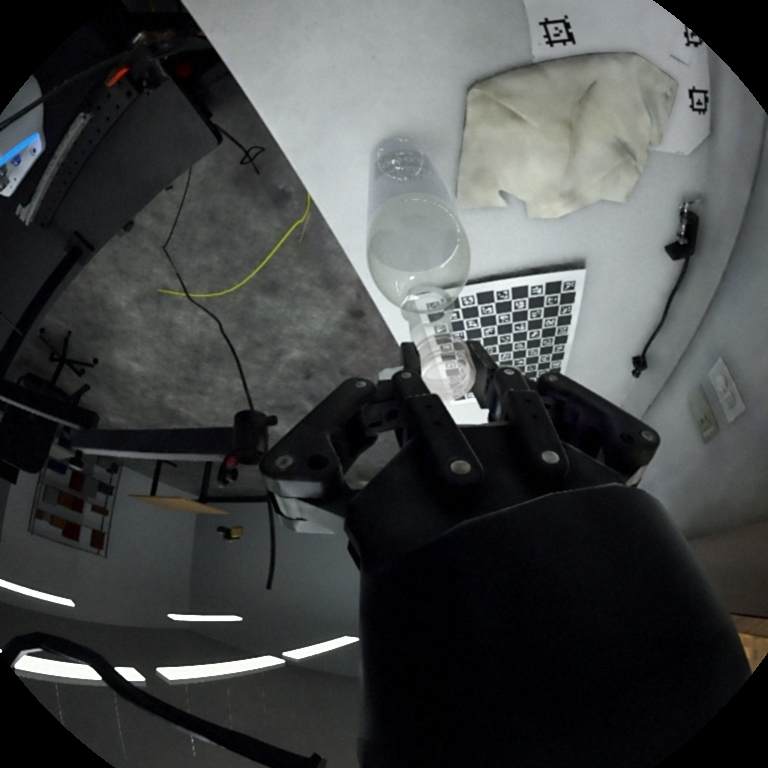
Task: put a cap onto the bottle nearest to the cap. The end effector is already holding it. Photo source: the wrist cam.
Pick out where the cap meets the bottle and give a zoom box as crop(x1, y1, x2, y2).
crop(340, 260, 500, 420)
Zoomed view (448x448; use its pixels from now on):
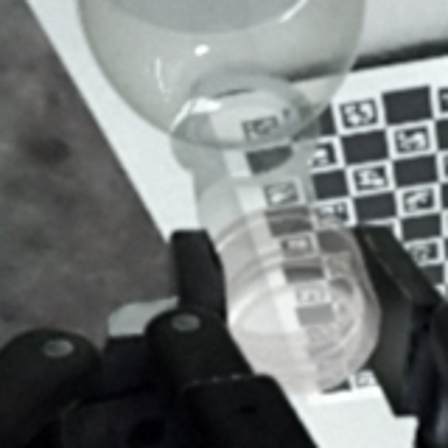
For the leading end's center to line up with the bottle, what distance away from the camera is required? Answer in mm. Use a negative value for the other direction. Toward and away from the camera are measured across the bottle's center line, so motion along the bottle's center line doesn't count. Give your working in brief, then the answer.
Leading end at [281, 272], bottle at [246, 142]
Gap along the axis ≈ 29.6 mm
Pushed straight on, it lands at [263, 159]
Its miss has a component of 20.3 px further from the camera
Scale that way ≈ 3.34 px/mm
Offset = 20.3 / 3.34 = 6.1 mm
Final answer: -6.1
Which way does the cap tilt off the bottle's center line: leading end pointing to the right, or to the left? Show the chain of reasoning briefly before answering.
Leading end at [281, 272]
10 mm back along its center line: [289, 305]
If it were straight, that would be at [287, 315]
The difference has a component of 3.3 px to the right
At about 5.46 px/mm, that's 3.3 / 5.46 = 0.6 mm
Its back end leans asin(0.6 / 10) = 3° that way, so its leading end points to the left
Final answer: Left
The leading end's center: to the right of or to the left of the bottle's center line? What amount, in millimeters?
Right, 2.9 mm
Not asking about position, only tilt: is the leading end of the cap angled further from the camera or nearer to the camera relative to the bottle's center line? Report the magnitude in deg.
Further, 15 deg
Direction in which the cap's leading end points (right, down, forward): [-0.02, -0.67, 0.74]
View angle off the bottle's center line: 45 deg
